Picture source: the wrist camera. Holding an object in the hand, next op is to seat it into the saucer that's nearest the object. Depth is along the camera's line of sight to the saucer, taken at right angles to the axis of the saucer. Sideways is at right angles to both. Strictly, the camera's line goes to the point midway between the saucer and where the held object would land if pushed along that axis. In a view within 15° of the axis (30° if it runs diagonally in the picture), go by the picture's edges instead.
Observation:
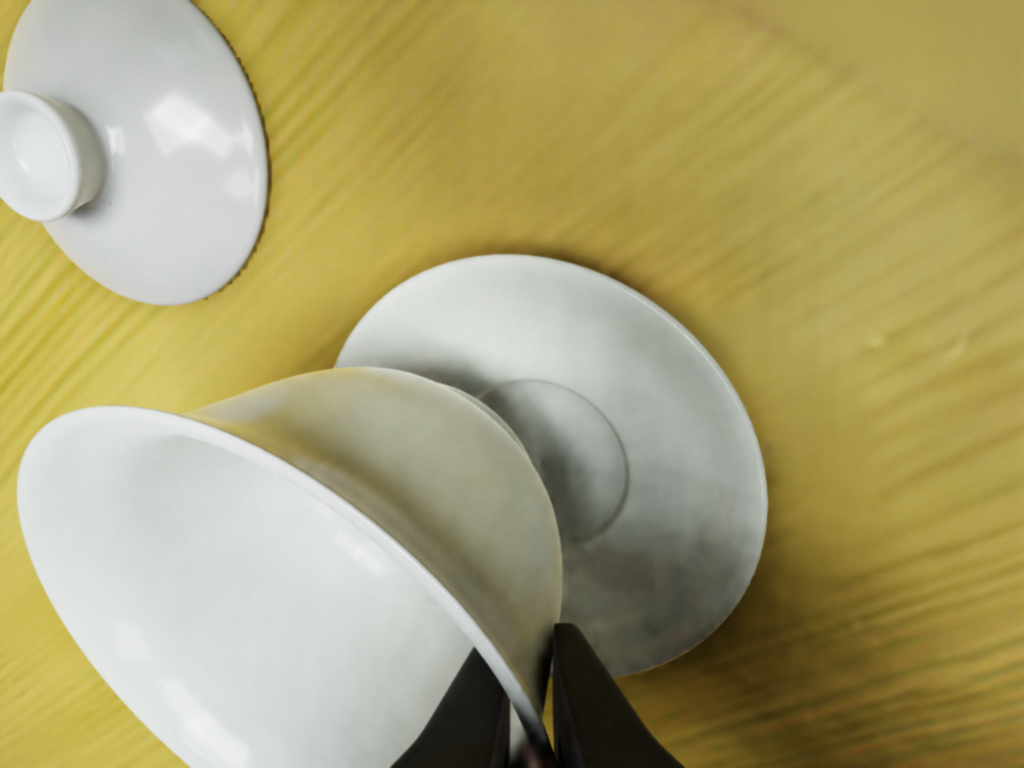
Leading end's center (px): (448,464)
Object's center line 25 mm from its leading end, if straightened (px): (381,532)
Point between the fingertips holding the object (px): (531,657)
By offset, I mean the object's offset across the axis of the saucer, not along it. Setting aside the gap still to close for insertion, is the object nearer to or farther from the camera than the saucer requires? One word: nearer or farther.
nearer
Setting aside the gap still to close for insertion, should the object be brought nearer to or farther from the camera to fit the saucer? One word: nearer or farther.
farther
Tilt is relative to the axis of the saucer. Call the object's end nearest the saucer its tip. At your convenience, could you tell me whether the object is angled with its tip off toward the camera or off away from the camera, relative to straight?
Toward
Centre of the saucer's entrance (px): (521,487)
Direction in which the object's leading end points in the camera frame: [0.42, -0.50, 0.76]
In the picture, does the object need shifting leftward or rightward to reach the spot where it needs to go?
It needs shifting rightward.
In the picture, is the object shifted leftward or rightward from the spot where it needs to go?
It's shifted leftward.
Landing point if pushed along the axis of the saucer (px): (471,440)
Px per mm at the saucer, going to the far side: 4.2
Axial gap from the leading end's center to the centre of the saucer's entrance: 0.0109 m
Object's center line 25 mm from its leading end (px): (373,553)
